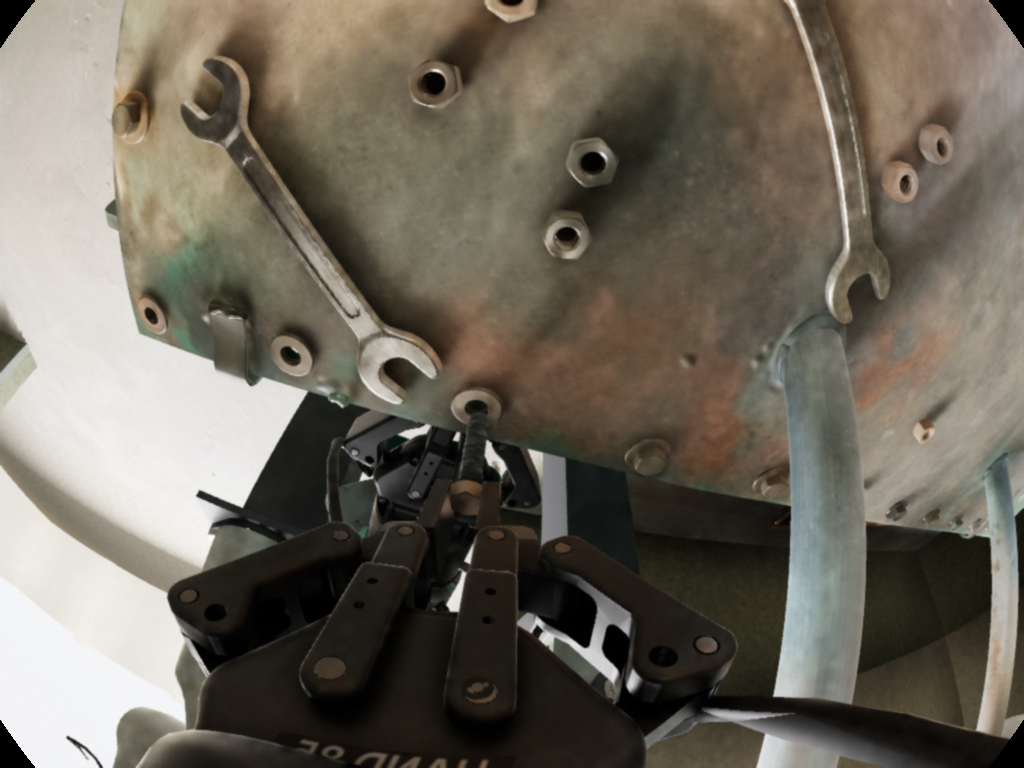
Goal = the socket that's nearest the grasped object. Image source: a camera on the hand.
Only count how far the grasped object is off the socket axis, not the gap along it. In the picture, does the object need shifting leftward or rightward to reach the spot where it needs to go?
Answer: It needs shifting leftward.

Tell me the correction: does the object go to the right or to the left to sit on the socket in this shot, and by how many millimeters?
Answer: To the left, 1.8 millimeters

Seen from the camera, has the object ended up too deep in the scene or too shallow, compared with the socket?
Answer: Too deep

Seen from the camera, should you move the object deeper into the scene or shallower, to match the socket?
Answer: Shallower

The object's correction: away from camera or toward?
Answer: Toward the camera.
